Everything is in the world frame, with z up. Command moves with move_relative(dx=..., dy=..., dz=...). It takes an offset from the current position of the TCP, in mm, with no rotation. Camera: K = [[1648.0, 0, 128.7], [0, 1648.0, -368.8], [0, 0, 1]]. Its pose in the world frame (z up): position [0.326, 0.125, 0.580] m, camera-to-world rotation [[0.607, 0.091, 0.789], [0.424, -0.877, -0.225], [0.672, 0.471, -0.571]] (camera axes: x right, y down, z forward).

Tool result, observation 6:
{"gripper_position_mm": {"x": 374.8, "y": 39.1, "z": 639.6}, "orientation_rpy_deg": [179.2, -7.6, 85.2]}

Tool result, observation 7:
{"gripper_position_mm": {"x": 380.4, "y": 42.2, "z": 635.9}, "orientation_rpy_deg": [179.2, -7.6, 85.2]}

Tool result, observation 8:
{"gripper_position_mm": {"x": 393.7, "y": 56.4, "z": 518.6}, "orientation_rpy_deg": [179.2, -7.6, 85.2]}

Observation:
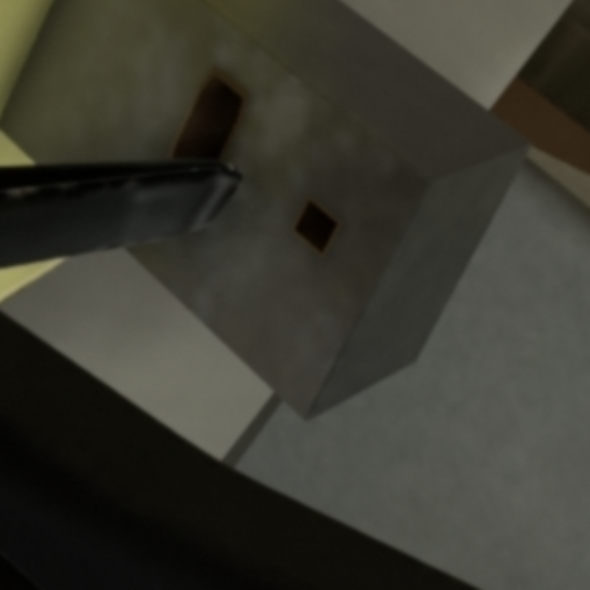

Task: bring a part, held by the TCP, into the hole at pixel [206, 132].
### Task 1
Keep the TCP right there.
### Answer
move_relative(dx=0.0, dy=0.0, dz=0.0)
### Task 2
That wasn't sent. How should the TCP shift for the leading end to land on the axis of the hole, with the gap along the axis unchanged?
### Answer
move_relative(dx=0.0, dy=0.7, dz=-6.6)
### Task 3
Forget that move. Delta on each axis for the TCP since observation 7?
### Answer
{"x": 13.3, "y": 14.2, "z": -117.3}
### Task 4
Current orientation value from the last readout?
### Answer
[179.2, -7.6, 85.2]
